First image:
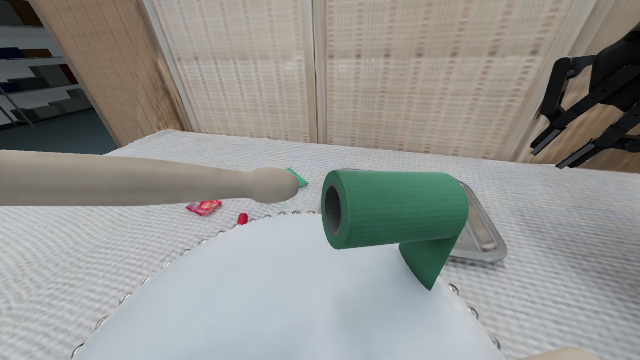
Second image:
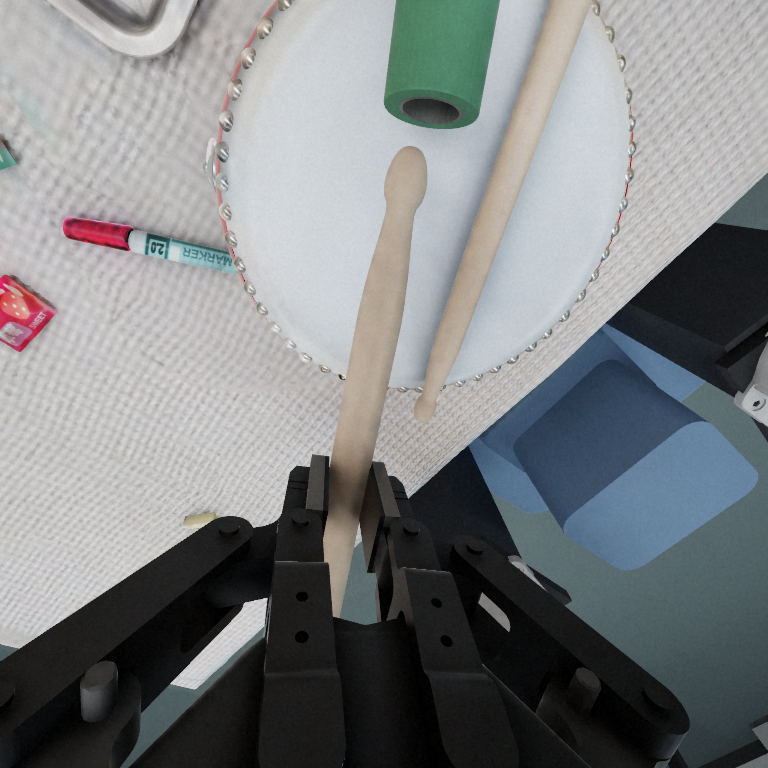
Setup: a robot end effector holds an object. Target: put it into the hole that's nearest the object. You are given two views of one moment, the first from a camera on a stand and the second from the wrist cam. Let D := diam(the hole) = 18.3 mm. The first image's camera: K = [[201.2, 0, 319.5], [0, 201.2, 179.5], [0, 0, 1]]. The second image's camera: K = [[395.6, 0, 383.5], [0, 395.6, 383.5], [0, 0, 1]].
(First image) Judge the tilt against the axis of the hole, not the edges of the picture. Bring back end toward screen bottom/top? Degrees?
Toward screen bottom, 2.3°
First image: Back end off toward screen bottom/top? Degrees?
Toward screen top, 2.3°
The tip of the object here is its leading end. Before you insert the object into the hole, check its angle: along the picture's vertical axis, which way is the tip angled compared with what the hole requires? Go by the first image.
Down
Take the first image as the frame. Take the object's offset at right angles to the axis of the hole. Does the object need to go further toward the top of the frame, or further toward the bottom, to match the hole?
Further toward the bottom
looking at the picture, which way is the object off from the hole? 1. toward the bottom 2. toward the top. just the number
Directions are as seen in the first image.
2
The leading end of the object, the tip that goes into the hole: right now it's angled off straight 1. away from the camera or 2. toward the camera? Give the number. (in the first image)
2
